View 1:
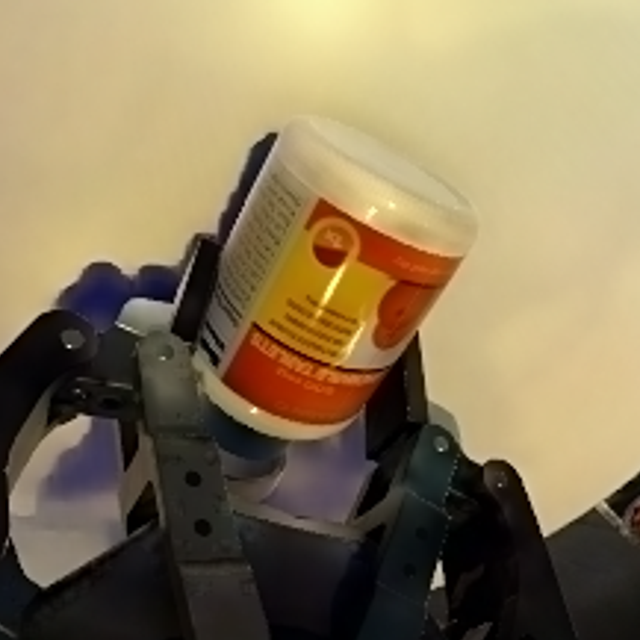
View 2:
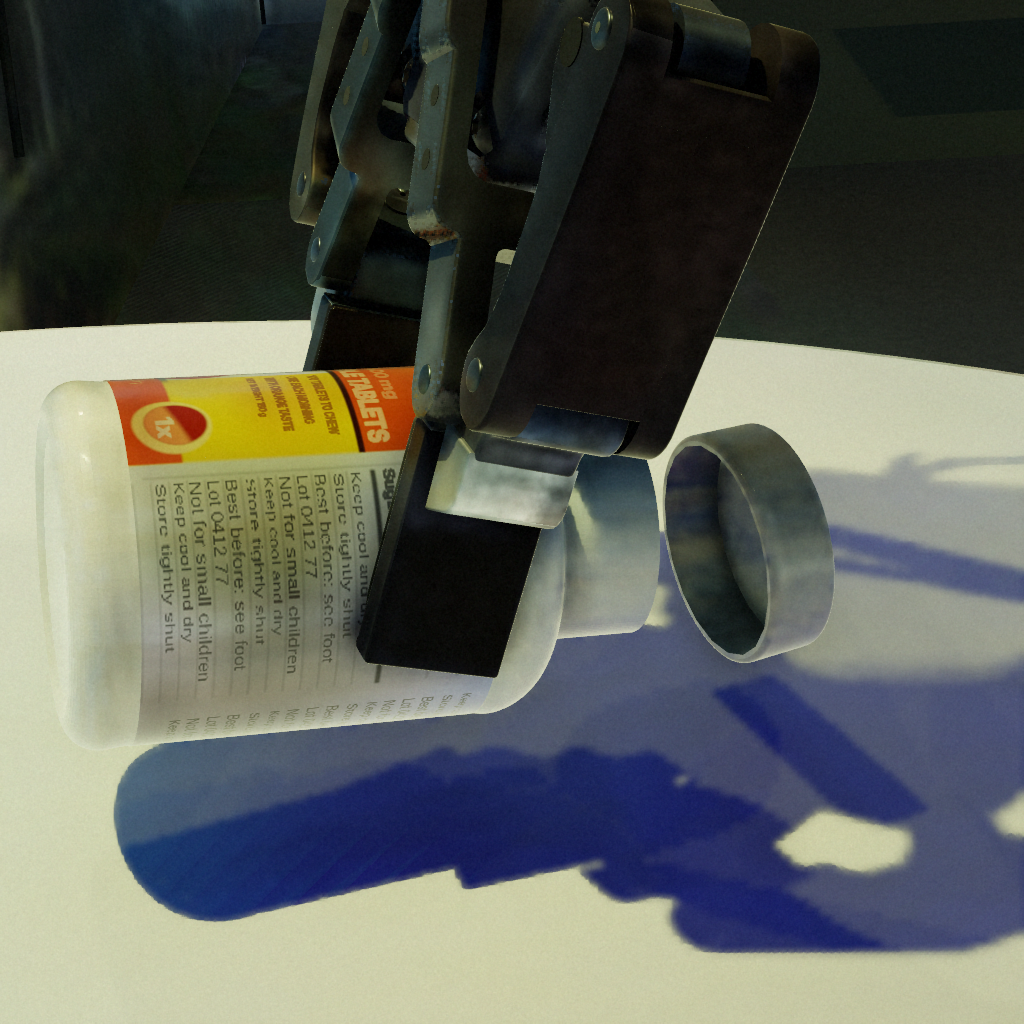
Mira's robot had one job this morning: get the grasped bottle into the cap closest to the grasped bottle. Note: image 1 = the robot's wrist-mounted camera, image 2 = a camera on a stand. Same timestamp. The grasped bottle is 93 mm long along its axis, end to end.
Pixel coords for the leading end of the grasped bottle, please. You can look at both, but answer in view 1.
[242, 417]
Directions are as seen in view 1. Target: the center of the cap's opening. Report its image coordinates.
[232, 442]
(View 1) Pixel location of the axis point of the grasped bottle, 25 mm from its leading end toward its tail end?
[276, 362]
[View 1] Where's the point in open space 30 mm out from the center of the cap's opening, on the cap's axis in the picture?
[259, 374]
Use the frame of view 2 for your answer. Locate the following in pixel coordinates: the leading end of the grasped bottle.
[621, 527]
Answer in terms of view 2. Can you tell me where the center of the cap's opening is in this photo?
[714, 550]
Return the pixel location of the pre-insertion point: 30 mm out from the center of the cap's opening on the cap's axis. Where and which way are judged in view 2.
[554, 590]
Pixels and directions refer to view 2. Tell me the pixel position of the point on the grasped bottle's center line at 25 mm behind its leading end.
[476, 537]
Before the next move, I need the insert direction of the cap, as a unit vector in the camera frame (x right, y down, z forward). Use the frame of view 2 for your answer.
[0.92, -0.22, 0.34]
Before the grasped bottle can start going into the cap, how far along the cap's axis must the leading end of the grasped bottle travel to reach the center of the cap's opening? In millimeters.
18 mm
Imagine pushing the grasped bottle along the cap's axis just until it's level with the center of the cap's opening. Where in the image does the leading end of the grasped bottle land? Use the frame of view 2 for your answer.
[718, 503]
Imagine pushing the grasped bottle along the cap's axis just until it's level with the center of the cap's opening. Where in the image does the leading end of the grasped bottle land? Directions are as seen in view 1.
[226, 457]
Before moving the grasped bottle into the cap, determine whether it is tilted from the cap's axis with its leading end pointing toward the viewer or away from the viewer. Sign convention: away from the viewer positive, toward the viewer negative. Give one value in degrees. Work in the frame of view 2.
-2
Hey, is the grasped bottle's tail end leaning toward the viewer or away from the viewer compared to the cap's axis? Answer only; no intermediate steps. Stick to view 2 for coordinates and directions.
Away
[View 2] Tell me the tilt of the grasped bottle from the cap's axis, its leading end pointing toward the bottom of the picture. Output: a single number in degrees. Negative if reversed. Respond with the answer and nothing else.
9
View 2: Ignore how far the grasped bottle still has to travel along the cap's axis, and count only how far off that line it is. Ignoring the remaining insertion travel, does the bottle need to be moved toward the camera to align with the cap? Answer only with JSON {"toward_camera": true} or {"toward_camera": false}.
{"toward_camera": false}
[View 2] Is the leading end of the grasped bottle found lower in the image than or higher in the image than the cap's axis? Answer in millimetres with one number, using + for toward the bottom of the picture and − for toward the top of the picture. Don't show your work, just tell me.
-7
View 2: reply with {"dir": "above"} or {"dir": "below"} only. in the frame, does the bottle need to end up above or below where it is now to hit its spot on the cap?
{"dir": "below"}
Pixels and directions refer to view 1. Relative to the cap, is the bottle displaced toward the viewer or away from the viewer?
Toward the viewer
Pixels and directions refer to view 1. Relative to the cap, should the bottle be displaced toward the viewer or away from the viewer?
Away from the viewer
